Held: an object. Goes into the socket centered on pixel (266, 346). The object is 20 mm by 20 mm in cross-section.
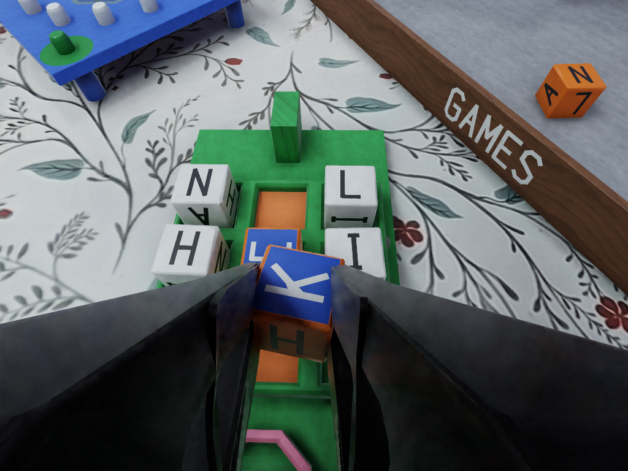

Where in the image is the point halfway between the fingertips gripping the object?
(295, 287)
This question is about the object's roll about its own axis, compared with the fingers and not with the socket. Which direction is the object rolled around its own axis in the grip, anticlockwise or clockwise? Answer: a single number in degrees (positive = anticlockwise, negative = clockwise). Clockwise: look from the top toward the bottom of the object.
-12
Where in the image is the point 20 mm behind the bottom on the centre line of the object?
(297, 282)
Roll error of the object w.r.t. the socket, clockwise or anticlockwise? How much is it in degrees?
Clockwise, 10°
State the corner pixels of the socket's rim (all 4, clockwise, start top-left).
(237, 312), (302, 313), (299, 384), (227, 382)
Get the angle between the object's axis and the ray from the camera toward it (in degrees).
26°
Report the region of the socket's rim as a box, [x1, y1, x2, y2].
[227, 312, 302, 384]
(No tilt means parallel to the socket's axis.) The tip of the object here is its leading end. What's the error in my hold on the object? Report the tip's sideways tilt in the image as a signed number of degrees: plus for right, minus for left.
-4°
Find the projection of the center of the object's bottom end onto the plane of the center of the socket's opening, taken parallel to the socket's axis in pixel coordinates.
(301, 344)
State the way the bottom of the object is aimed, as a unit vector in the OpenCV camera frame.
[-0.05, 0.65, 0.76]
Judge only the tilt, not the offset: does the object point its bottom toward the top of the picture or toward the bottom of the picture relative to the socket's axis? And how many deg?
Down, 10°
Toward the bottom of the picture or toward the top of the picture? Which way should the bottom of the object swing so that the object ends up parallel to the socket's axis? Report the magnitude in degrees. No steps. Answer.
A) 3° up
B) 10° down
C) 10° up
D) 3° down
C
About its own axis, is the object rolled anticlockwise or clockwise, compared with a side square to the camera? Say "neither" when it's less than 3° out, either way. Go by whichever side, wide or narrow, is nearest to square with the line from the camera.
Clockwise
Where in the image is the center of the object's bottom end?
(296, 321)
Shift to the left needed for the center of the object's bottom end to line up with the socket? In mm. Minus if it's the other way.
11.6
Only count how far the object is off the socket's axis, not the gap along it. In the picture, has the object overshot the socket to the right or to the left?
It has overshot to the right.
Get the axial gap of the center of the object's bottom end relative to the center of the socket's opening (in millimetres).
26.4 mm
